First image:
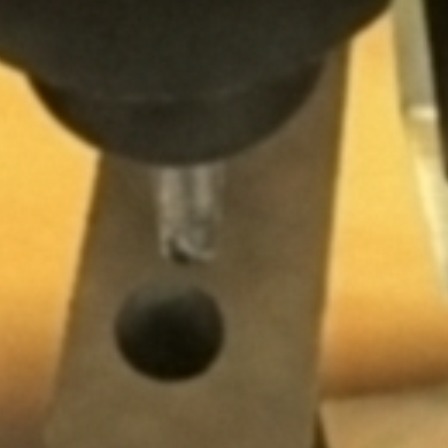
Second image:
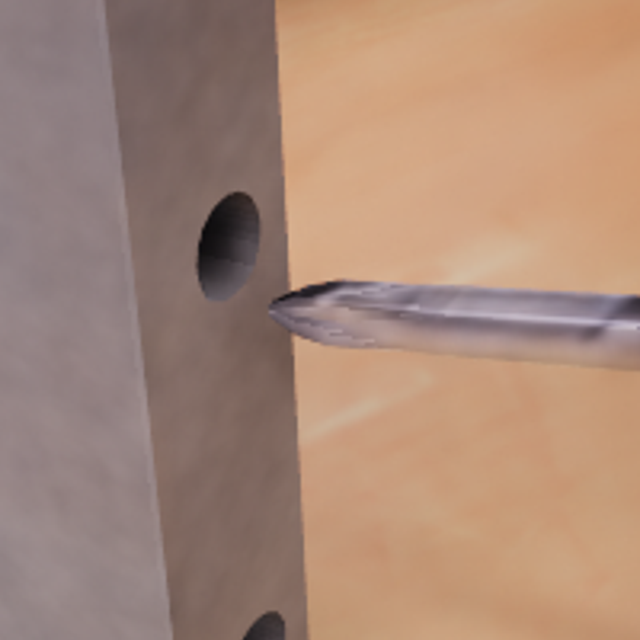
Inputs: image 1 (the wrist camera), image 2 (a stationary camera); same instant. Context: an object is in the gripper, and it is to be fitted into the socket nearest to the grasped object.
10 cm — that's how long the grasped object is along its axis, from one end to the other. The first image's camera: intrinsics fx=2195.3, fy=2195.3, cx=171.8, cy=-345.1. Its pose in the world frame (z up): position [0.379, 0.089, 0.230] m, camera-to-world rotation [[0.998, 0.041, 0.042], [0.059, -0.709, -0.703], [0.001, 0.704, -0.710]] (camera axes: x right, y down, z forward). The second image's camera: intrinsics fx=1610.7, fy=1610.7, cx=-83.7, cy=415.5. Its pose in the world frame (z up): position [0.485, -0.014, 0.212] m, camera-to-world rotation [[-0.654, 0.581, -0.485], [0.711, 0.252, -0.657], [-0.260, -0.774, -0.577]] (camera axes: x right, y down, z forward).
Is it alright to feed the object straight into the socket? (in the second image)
No. Tilt the object's back end 8° toward the bottom of the picture, pivoting on its leading end. Move the object 4.3 mm toward the top of the picture. Then push it straight in.
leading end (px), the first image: (192, 260)
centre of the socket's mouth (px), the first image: (170, 329)
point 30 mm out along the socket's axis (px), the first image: (192, 144)
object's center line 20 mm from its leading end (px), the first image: (187, 161)
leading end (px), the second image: (271, 308)
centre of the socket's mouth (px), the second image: (229, 248)
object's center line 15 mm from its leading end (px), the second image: (433, 320)
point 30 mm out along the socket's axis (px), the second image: (556, 320)
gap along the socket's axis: 4.9 mm
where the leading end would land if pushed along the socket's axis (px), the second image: (225, 297)
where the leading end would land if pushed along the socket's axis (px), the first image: (189, 287)
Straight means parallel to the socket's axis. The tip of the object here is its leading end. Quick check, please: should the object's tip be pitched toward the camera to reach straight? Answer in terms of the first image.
Yes
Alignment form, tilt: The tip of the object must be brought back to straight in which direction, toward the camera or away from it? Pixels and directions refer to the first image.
The tip must be brought back 7° toward the camera.
